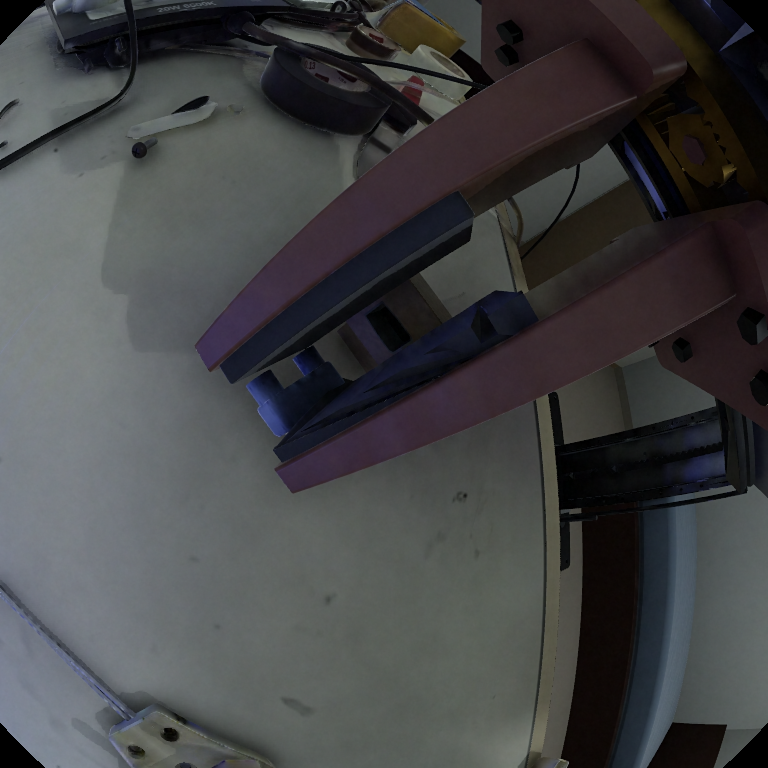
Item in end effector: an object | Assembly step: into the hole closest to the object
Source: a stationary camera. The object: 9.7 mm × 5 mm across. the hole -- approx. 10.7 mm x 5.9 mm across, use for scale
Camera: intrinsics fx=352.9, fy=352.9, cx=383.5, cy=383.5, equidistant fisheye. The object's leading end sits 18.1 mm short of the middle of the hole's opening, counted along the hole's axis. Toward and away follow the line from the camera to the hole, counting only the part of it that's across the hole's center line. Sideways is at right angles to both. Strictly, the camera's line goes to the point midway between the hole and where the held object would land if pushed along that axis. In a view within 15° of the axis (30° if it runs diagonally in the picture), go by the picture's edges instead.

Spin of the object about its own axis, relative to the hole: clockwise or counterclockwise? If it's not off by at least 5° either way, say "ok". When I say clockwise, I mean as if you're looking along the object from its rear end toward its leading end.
ok
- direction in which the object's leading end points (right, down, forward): [0.39, -0.39, 0.84]
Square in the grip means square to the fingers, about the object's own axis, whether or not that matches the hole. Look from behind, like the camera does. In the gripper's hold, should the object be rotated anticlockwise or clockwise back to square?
It should be rotated clockwise by 3 degrees.
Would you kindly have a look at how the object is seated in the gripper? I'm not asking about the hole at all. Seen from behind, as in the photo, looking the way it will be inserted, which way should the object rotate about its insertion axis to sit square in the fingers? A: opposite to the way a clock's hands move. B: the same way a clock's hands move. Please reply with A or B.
B
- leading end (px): (326, 367)
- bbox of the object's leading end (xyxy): [306, 343, 347, 391]
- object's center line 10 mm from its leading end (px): (295, 388)
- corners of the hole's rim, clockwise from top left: (364, 316), (383, 301), (412, 339), (392, 353)
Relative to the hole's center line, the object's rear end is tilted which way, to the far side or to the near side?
far side
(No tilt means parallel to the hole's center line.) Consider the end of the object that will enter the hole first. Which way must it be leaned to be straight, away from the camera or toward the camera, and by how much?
Away from the camera, 7°
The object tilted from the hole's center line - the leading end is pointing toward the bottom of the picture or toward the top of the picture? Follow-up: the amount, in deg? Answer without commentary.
1° up
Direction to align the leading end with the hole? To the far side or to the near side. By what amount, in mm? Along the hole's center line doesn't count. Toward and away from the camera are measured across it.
8.2 mm to the near side
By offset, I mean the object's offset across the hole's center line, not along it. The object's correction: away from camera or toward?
Toward the camera.
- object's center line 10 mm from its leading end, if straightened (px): (299, 384)
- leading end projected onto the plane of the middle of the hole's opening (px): (360, 346)
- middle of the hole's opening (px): (388, 327)
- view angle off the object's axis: 39°
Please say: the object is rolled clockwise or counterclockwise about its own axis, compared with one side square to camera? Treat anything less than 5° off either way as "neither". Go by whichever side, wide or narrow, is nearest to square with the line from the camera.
neither
